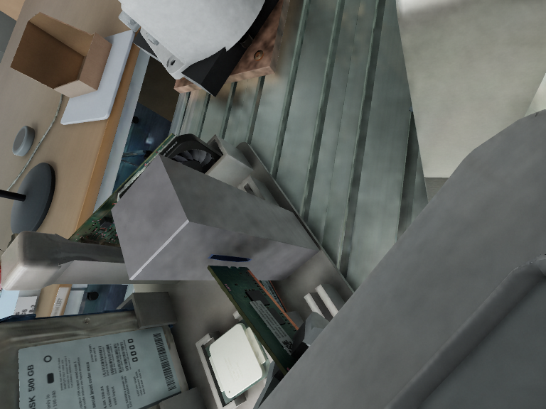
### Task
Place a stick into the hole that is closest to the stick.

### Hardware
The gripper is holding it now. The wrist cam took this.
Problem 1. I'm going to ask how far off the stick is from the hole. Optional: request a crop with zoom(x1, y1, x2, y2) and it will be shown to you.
zoom(150, 240, 310, 400)
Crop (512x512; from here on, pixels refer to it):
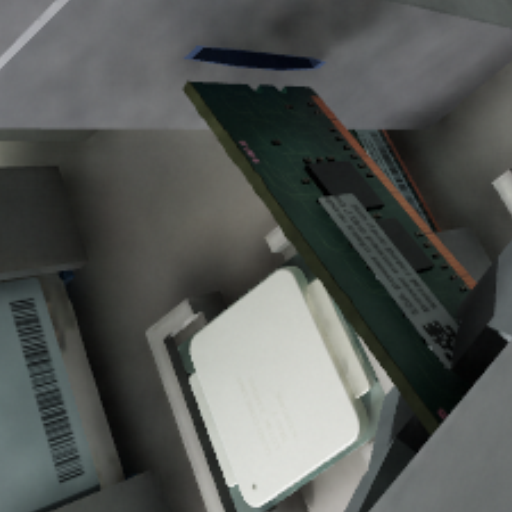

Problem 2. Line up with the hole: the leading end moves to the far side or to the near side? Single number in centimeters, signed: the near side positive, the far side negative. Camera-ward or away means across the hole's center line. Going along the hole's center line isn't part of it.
-0.11

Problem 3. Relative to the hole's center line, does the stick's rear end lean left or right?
right

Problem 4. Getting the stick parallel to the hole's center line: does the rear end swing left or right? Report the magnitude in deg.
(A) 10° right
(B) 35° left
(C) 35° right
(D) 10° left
D

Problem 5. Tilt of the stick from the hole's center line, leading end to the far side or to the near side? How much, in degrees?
far side, 8°

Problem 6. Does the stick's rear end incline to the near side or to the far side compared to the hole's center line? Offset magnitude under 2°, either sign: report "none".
near side

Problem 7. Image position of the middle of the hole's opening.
(261, 60)

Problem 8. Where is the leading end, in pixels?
(252, 87)

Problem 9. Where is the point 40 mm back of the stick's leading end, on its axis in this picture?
(402, 279)

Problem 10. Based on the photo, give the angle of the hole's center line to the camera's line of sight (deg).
65°

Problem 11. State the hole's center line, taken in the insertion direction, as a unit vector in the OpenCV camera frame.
[-0.48, -0.72, 0.50]

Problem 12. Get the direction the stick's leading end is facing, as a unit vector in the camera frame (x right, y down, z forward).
[-0.62, -0.55, 0.56]

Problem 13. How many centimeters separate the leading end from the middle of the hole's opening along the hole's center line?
0.40 cm

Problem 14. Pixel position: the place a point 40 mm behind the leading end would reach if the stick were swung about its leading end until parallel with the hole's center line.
(364, 318)

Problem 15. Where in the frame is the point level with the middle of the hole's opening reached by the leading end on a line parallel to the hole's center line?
(242, 67)

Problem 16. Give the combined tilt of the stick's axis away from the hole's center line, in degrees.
13°
